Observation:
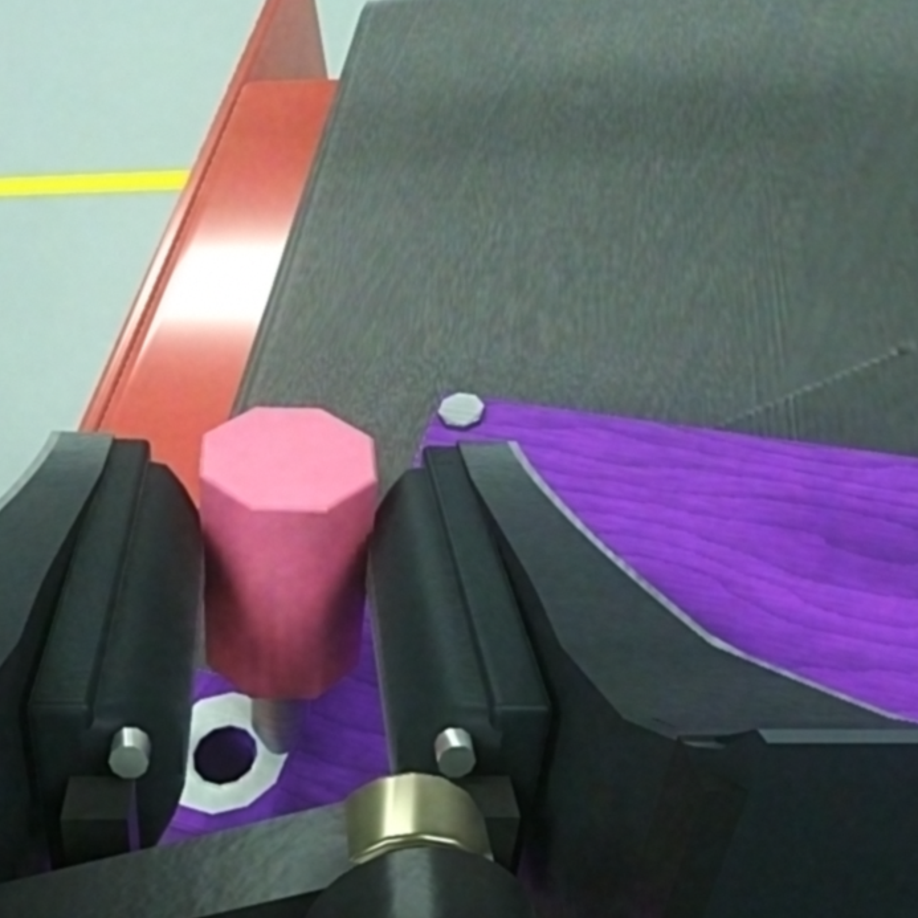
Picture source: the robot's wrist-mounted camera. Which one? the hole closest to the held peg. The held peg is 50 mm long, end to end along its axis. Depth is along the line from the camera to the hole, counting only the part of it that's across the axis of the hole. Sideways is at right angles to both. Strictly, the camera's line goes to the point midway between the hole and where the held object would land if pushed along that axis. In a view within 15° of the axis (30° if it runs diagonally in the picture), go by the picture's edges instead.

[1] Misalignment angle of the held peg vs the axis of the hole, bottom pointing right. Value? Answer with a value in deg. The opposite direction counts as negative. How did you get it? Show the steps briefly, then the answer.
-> Bottom at (279, 743)
50 mm back along its center line: (288, 453)
If it were straight, that would be at (181, 517)
The difference has a component of 128.2 px right
At about 9.44 px/mm, that's 128.2 / 9.44 = 13.6 mm
Its tail end leans asin(13.6 / 50) = 16° that way, so its bottom points left
Answer: -16
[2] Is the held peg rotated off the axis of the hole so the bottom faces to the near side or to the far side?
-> near side
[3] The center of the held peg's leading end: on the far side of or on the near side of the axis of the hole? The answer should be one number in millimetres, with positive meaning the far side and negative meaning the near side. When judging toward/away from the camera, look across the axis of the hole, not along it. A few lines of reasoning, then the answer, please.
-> Bottom at (279, 743), hole at (223, 750)
Gap along the axis ≈ 4.5 mm
Pushed straight in, it lands at (285, 758)
Its miss has a component of 34.9 px to the near side
Scale that way ≈ 5.99 px/mm
Offset = 34.9 / 5.99 = 5.8 mm
Answer: -5.8
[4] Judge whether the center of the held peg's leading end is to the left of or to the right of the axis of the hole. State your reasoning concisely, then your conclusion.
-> Bottom at (279, 743), hole at (223, 750)
Gap along the axis ≈ 4.5 mm
Pushed straight in, it lands at (285, 758)
Its miss has a component of 53.0 px right
Scale that way ≈ 6.96 px/mm
Offset = 53.0 / 6.96 = 7.6 mm
Answer: right
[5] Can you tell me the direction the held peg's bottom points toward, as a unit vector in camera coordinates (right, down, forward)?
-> [-0.06, 0.74, 0.67]
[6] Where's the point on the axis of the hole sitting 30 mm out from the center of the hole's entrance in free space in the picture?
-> (164, 639)
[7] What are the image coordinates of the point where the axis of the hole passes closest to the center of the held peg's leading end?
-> (215, 736)
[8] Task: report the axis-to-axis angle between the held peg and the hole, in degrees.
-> 16°
